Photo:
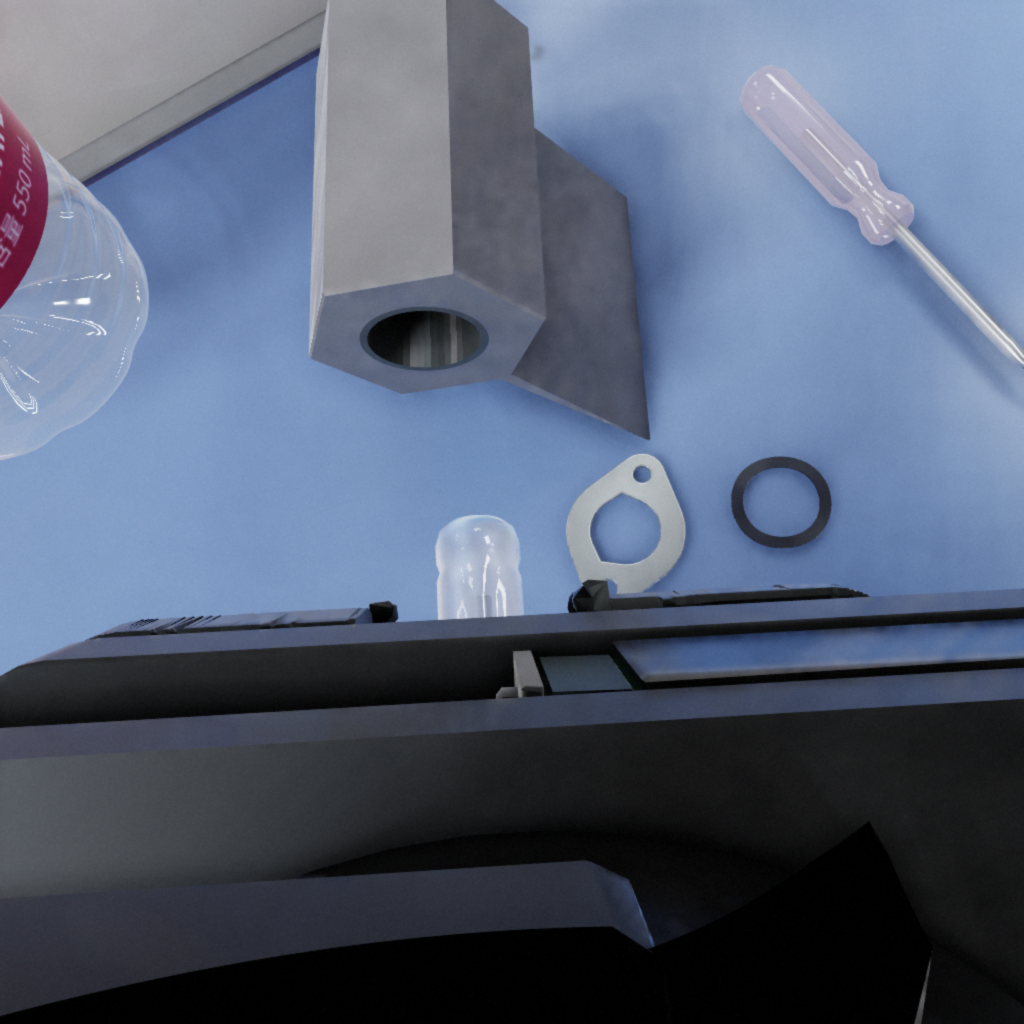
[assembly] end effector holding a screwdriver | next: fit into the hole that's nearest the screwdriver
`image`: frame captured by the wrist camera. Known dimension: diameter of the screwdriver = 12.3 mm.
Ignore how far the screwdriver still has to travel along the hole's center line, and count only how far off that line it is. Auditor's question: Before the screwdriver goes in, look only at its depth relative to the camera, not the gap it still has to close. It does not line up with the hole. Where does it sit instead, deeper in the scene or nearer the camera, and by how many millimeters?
Deeper in the scene, 6.9 mm
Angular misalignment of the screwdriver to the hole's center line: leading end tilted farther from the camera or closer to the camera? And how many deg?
0°
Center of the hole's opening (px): [424, 340]
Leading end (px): [476, 519]
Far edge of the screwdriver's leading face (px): [475, 530]
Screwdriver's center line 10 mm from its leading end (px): [479, 584]
